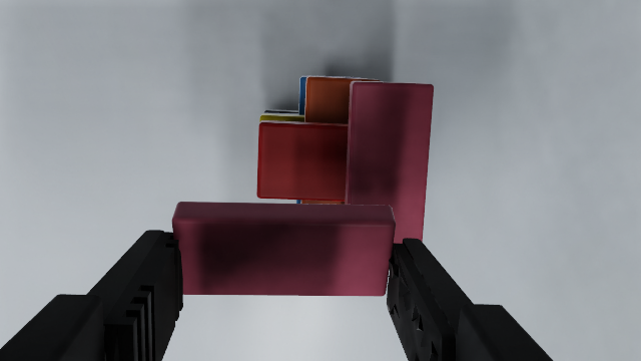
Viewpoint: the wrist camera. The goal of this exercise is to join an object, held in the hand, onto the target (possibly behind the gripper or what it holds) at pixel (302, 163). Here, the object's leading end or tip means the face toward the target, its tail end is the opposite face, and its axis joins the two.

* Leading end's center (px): [285, 240]
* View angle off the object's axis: 38°
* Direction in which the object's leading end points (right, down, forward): [-0.04, -0.53, 0.85]
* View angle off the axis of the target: 11°
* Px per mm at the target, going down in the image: 3.9
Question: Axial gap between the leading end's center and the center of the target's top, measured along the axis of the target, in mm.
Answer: Hard to tell from nearly end-on: probably 19 to 34 mm. A side view would help.
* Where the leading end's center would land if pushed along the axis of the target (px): [284, 206]
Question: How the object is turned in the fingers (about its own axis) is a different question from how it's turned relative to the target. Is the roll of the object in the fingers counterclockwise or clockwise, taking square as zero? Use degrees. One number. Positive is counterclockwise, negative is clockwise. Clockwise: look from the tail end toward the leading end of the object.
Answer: 1
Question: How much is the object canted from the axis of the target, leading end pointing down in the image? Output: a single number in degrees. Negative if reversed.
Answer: -19
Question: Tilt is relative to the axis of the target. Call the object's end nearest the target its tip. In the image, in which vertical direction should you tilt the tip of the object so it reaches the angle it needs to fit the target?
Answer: Down
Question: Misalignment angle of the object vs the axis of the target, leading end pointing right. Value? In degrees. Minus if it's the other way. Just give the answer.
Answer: 2
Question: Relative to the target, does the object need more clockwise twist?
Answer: Yes.
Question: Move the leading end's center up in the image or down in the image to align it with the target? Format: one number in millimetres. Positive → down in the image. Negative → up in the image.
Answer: -11.3
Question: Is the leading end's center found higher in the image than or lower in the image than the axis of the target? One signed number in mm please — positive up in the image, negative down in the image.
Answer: -11.3
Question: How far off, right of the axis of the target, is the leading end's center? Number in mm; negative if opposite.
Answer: -4.7
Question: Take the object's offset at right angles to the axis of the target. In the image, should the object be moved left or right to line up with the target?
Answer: Right
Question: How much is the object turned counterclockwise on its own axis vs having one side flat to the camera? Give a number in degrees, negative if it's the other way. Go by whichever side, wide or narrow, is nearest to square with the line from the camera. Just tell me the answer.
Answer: 0
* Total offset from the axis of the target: 12.2 mm
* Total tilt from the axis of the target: 19°
